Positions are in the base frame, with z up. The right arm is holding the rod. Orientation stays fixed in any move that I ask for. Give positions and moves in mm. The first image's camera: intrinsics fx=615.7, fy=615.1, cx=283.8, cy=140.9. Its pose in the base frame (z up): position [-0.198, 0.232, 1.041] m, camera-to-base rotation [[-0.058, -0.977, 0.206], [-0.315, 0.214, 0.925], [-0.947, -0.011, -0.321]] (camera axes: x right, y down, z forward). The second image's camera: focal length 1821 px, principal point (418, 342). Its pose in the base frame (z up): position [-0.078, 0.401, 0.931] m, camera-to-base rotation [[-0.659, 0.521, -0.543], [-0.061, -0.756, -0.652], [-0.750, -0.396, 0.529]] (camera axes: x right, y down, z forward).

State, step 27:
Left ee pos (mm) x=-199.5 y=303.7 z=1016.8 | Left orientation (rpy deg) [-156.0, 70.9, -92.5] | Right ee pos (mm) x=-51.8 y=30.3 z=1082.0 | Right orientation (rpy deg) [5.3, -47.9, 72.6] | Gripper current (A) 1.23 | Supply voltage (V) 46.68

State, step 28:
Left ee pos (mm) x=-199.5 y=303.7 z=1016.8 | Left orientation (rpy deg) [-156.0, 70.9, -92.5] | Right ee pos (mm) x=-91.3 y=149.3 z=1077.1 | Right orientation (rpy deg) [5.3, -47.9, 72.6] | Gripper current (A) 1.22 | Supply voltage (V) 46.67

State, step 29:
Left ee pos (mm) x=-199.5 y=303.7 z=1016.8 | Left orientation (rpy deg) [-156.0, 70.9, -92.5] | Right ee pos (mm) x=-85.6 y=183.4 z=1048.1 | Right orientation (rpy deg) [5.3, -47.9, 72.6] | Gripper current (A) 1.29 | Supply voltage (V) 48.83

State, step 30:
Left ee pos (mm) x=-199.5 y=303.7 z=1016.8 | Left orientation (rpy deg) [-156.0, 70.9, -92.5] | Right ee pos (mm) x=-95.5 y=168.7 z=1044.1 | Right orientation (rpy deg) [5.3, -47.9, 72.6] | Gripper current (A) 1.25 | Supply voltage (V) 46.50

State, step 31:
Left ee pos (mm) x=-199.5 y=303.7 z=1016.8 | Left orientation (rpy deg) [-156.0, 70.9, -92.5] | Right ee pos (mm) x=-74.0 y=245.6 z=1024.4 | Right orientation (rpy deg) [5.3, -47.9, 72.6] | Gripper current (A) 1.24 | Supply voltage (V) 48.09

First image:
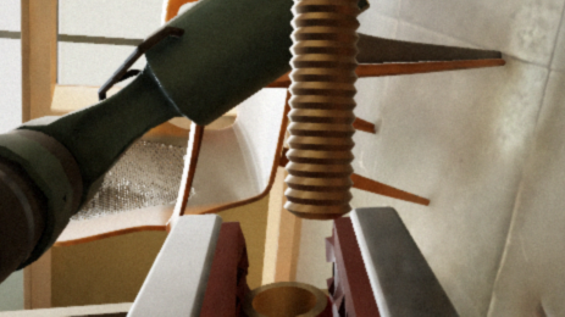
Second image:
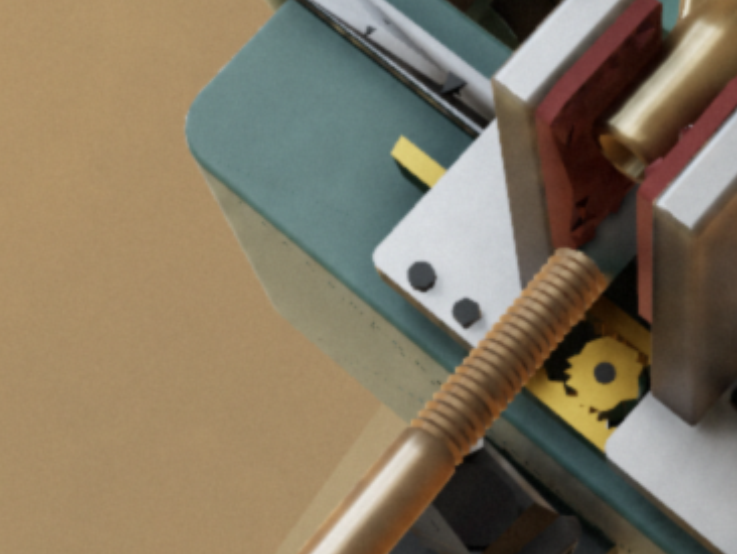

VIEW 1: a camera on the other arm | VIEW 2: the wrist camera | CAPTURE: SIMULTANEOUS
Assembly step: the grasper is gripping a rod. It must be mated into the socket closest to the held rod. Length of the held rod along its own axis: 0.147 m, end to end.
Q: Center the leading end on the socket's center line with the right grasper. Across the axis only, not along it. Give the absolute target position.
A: x=-72.4 y=249.8 z=1026.6
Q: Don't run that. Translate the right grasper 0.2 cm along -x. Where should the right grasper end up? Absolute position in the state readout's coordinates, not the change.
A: x=-76.0 y=245.6 z=1024.4
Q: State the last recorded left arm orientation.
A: [-156.0, 70.9, -92.5]
